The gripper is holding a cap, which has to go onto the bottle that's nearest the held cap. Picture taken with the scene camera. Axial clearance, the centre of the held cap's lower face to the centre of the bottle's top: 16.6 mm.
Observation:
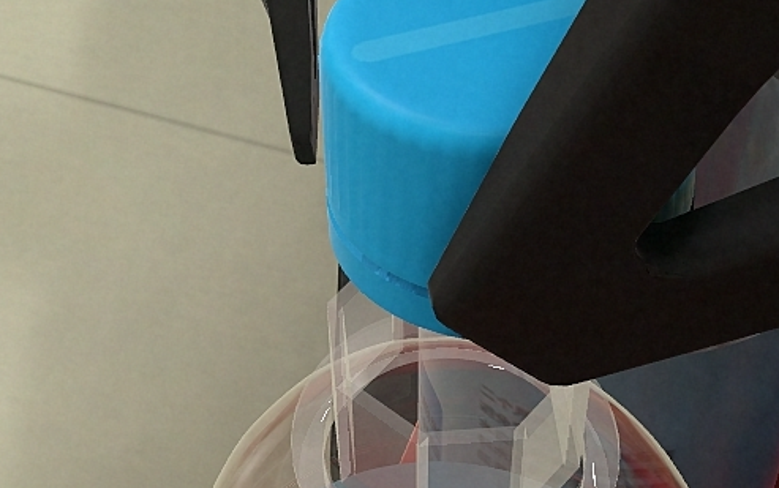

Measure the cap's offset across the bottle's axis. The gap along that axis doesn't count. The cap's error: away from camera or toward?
Away from the camera.
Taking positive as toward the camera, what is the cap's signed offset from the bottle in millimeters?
-1.1 mm
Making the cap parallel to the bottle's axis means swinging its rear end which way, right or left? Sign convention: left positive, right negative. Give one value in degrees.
-2
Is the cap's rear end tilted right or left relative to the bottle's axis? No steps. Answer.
left
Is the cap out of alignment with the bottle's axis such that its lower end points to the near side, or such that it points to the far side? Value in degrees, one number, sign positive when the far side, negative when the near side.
-11
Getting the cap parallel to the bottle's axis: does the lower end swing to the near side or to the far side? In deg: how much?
far side, 11 deg
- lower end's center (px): (506,217)
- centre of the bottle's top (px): (455,335)
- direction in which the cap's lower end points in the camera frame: [0.15, 0.76, 0.63]
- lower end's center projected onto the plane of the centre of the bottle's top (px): (499,328)
